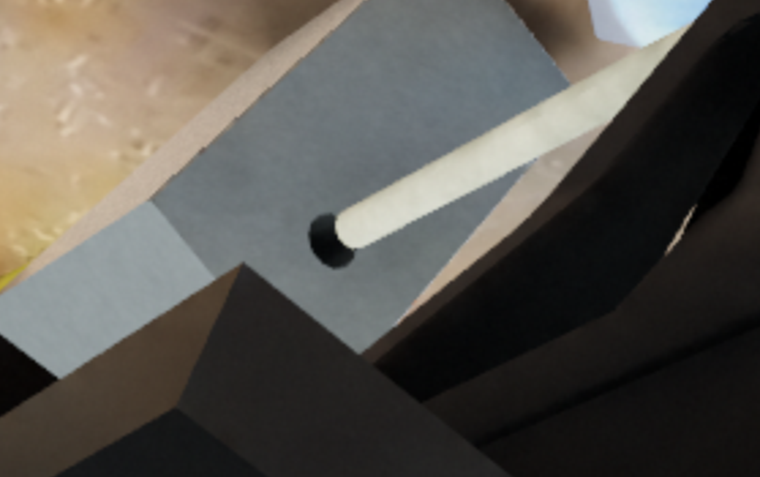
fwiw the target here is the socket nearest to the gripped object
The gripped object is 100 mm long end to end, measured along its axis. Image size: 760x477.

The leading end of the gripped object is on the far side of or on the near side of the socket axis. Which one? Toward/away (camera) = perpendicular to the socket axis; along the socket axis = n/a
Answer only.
Near side
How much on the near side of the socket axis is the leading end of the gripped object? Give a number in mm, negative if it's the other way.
7.1
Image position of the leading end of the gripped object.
(352, 229)
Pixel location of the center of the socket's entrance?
(332, 241)
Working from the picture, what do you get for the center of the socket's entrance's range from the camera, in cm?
22.7 cm
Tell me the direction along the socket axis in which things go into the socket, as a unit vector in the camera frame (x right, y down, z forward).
[-0.56, 0.38, 0.74]
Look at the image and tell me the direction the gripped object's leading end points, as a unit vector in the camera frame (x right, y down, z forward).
[-0.56, 0.38, 0.74]
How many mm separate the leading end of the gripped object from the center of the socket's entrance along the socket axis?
12.8 mm
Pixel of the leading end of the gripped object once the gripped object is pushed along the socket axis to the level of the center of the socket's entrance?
(292, 260)
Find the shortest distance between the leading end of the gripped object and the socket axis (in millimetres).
7.1 mm
